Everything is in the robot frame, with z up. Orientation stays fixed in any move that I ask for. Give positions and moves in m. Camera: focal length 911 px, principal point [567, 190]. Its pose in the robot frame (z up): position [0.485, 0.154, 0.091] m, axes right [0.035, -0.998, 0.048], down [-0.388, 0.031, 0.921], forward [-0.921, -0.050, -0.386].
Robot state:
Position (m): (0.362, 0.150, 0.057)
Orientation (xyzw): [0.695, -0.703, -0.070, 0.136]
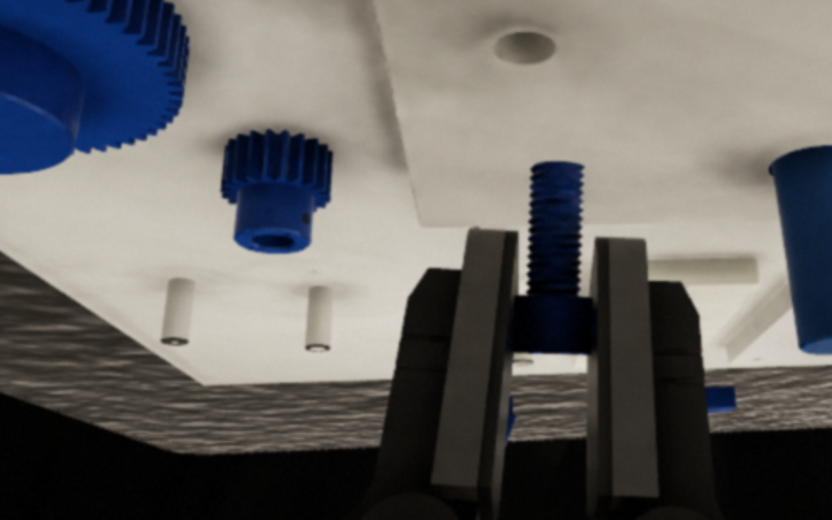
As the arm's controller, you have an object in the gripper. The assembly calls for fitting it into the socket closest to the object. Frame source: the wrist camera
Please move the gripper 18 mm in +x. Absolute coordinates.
(0.380, 0.150, 0.057)
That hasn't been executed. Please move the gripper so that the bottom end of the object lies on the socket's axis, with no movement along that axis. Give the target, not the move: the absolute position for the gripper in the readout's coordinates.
(0.366, 0.154, 0.057)
